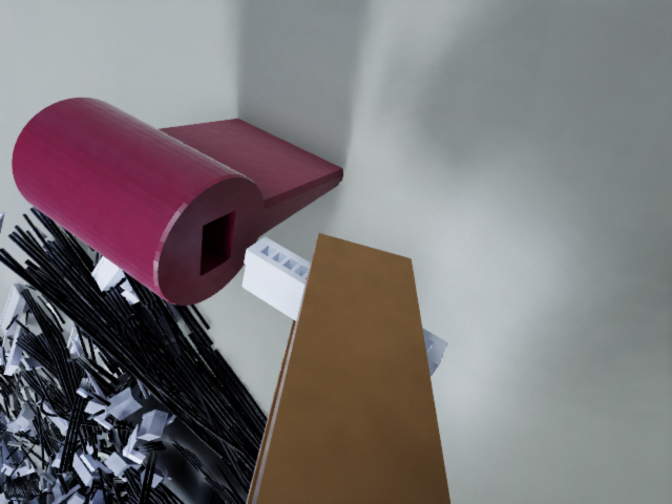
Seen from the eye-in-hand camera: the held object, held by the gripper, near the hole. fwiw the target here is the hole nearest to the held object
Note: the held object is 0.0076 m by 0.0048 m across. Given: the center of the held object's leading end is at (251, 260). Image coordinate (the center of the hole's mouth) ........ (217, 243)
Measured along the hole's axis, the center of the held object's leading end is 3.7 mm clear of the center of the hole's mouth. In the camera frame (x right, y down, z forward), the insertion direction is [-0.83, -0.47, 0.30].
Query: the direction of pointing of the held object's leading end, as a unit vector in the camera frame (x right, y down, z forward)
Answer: [-0.84, -0.47, 0.25]
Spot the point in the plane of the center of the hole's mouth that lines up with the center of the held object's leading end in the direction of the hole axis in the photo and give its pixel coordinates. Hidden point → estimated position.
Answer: (233, 249)
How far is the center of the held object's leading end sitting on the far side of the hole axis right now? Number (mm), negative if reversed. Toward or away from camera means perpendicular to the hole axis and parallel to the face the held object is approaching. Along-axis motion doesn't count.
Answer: 4.8
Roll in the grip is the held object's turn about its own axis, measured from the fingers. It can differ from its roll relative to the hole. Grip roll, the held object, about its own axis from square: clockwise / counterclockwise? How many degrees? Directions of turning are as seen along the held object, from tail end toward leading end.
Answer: 0°
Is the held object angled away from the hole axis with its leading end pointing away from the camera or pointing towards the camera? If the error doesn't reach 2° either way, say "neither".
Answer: towards
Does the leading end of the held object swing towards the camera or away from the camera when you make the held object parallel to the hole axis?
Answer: away
